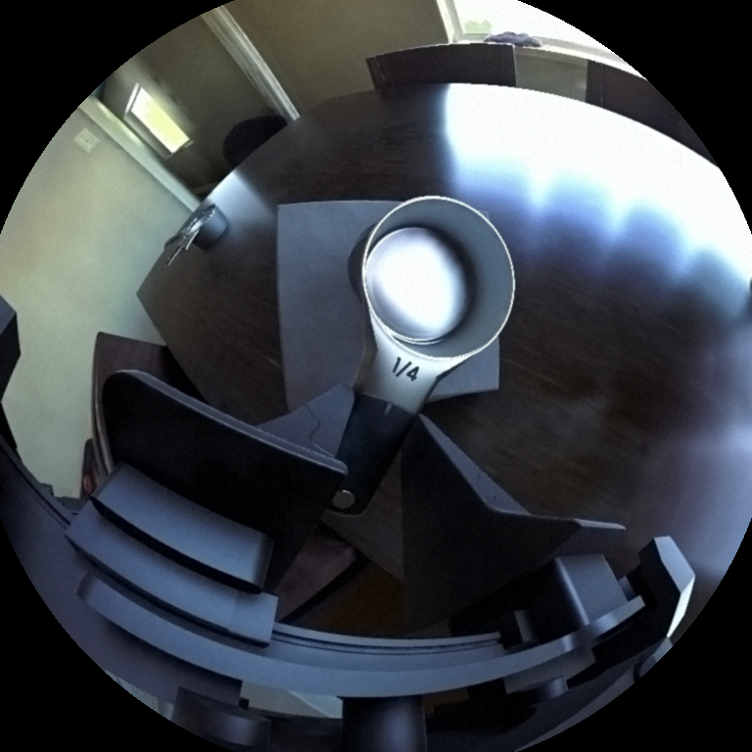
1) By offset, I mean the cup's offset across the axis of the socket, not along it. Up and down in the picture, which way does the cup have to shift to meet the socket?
Up
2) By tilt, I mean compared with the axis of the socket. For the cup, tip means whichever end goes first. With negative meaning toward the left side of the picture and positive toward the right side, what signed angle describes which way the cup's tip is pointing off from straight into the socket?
-2°
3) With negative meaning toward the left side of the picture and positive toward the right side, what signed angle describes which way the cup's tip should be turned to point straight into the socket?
+2°
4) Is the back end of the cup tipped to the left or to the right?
right
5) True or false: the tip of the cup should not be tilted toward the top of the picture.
True
